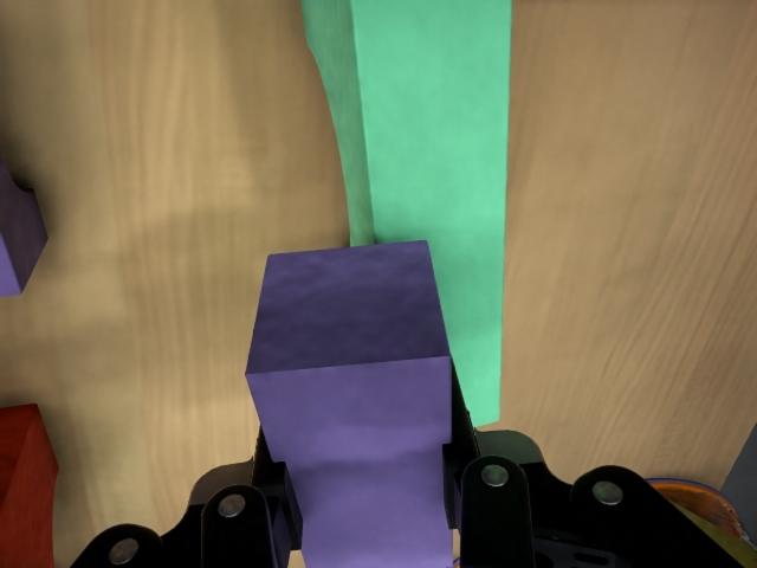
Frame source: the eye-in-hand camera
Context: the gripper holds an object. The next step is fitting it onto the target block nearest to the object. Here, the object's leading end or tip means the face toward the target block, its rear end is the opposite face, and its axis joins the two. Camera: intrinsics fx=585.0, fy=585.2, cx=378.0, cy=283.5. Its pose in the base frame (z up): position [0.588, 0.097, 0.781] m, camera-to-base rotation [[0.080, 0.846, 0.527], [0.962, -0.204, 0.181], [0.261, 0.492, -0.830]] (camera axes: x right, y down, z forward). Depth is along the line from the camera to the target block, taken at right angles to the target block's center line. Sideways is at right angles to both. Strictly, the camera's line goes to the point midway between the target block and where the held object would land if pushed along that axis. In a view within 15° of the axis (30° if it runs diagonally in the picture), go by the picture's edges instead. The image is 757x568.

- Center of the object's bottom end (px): (363, 363)
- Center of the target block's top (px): (442, 234)
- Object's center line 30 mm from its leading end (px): (366, 458)
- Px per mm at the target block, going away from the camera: 3.2
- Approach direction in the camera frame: [-0.26, -0.49, 0.83]
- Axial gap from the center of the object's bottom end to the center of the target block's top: 10 mm
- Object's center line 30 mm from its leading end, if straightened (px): (395, 444)
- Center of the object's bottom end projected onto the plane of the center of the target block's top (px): (354, 341)
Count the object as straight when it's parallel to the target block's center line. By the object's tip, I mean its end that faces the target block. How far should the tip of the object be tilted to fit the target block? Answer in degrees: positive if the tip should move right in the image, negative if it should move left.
-14°
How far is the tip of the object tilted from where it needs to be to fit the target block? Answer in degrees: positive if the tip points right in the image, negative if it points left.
+14°
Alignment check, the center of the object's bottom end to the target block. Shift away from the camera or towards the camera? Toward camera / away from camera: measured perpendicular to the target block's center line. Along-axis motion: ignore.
Towards
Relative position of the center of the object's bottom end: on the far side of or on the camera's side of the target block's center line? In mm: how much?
Far side, 16 mm
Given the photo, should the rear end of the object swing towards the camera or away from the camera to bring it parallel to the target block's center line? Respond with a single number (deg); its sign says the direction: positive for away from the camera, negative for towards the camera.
0
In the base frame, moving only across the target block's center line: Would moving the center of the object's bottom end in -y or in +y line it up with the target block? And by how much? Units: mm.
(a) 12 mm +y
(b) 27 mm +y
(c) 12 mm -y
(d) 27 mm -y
b
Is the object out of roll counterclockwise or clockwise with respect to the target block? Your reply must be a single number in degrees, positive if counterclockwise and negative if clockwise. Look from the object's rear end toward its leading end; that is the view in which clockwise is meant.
+1
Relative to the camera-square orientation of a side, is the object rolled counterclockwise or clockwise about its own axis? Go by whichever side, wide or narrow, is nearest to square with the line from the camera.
Counterclockwise
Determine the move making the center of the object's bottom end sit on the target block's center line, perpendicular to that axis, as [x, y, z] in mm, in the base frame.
[-27.9, 26.8, 0.0]
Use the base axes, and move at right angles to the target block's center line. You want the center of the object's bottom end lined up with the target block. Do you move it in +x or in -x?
-x
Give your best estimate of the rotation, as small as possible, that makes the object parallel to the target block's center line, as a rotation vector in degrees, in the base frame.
[-13, -6, 0]
